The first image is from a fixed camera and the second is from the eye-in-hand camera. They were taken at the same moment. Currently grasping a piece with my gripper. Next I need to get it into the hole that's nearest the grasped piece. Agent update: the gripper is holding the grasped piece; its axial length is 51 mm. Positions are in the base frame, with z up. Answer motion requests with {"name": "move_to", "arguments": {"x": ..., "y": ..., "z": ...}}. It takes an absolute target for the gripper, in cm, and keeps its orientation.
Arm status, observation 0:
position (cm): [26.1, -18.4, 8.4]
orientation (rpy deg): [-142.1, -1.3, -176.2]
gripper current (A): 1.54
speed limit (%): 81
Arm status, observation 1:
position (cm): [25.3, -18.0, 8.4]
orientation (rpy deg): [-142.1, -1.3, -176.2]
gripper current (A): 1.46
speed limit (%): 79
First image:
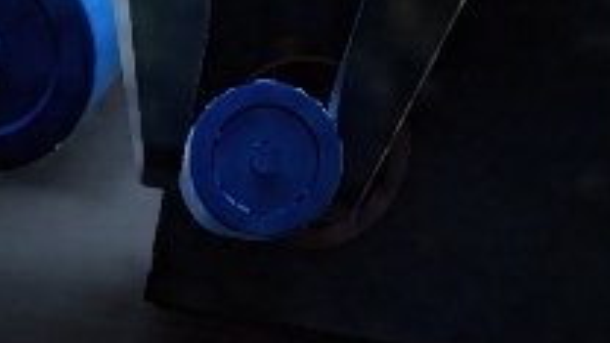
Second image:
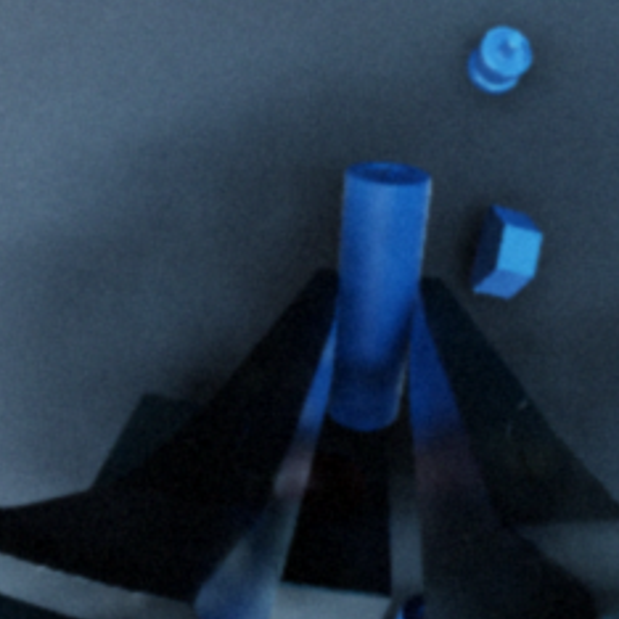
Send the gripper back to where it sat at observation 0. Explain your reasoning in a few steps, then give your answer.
Now at [25.3, -18.0, 8.4]
Move by [0.8, -0.4, 0.0]
x: 25.3 + 0.8 = 26.1
y: -18.0 - 0.4 = -18.4
z: 8.4 + 0.0 = 8.4
So: {"name": "move_to", "arguments": {"x": 26.1, "y": -18.4, "z": 8.4}}
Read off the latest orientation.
[-142.1, -1.3, -176.2]
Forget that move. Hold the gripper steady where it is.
{"name": "move_to", "arguments": {"x": 25.3, "y": -18.0, "z": 8.4}}
